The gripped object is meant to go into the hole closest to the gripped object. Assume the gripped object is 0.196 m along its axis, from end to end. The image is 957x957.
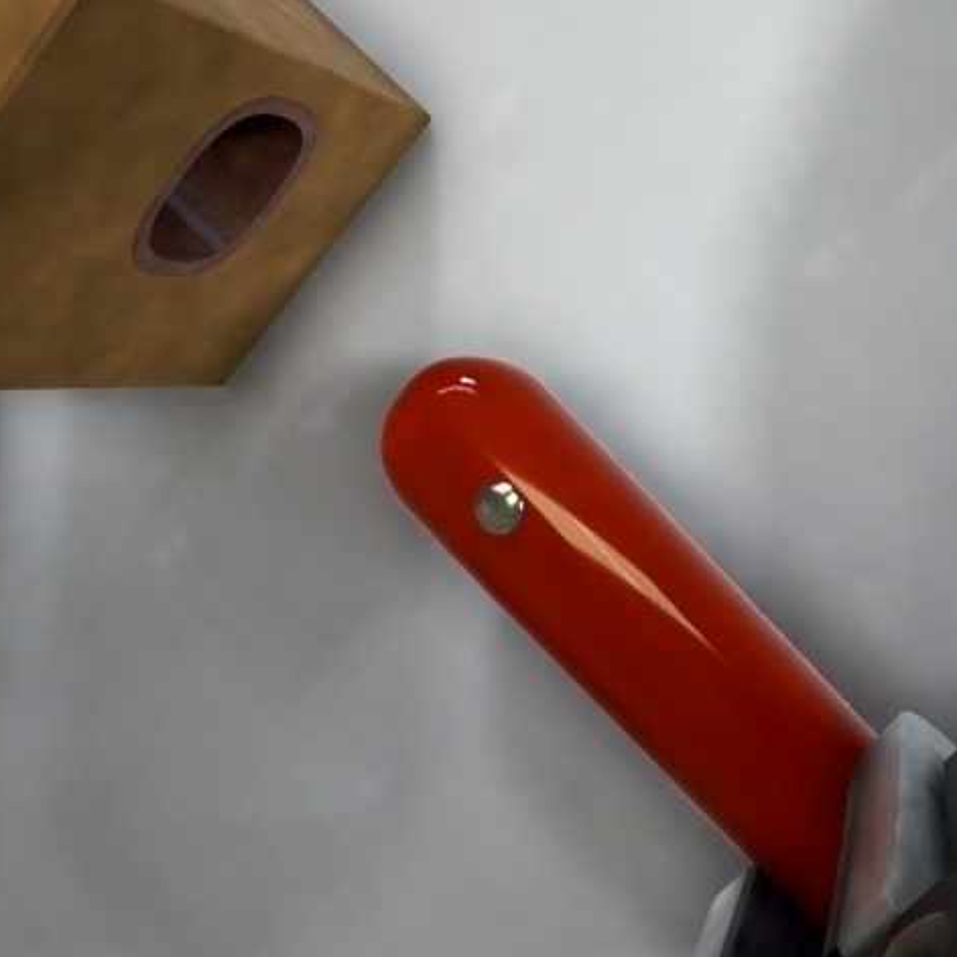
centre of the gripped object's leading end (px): [414, 383]
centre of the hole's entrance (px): [228, 190]
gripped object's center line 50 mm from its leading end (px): [774, 755]
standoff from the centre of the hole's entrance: 26.9 mm
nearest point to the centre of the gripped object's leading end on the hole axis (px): [406, 370]
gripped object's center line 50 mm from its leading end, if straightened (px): [777, 751]
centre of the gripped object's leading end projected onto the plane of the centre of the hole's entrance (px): [241, 208]

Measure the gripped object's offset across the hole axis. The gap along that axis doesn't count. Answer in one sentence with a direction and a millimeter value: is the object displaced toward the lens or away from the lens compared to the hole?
It is displaced 4.1 mm away from the lens.

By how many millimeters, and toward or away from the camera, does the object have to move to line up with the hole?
4.1 mm toward the camera.
